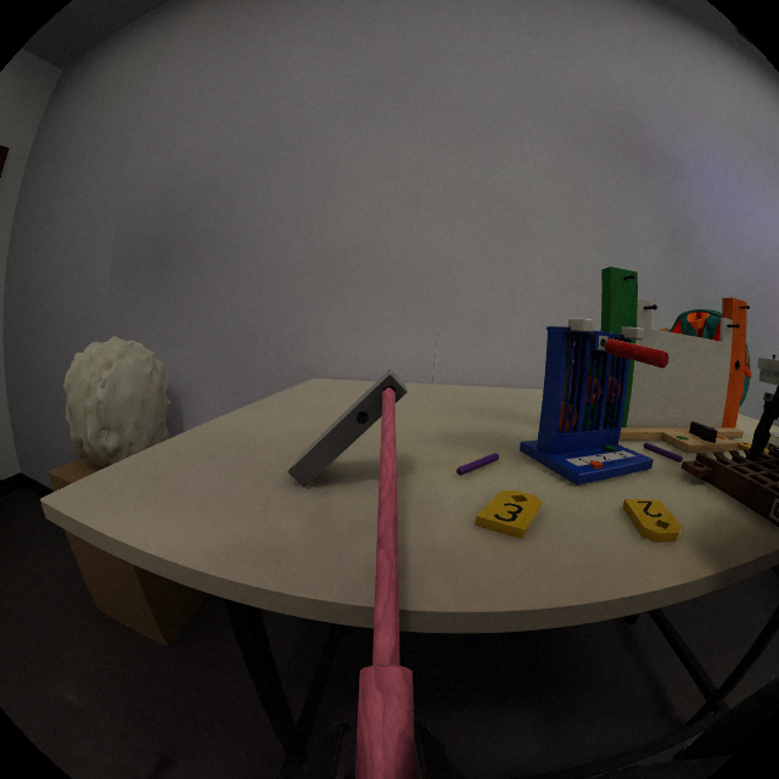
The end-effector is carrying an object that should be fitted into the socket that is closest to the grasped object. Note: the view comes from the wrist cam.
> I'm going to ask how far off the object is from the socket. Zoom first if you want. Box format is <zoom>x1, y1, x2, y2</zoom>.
<zoom>320, 320, 450, 450</zoom>
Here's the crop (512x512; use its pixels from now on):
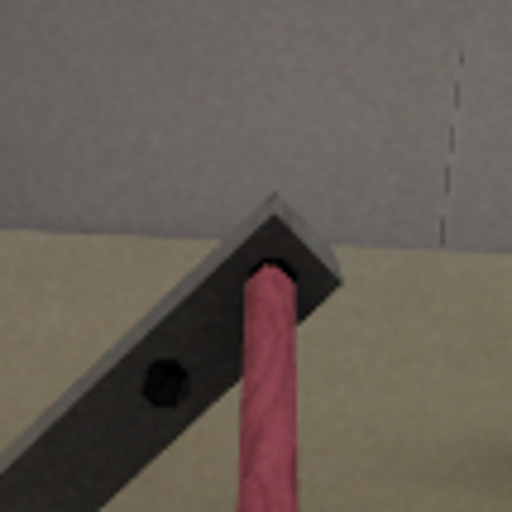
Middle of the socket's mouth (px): [272, 283]
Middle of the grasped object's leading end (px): [270, 272]
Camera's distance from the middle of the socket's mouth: 26.2 cm
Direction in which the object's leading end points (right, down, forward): [0.00, -0.48, 0.88]
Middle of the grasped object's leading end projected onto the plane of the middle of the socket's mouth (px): [270, 272]
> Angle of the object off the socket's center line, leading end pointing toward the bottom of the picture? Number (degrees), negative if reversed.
-20
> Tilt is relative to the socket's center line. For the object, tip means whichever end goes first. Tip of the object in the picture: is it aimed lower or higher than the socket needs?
higher
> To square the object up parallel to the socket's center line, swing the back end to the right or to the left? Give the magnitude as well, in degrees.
0°
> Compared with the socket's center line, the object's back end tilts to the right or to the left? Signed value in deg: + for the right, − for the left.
0
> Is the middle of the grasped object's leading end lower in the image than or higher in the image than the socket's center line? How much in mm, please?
Higher, 2.2 mm
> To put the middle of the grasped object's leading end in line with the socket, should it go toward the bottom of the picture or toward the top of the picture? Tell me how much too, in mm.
Down, 2.2 mm
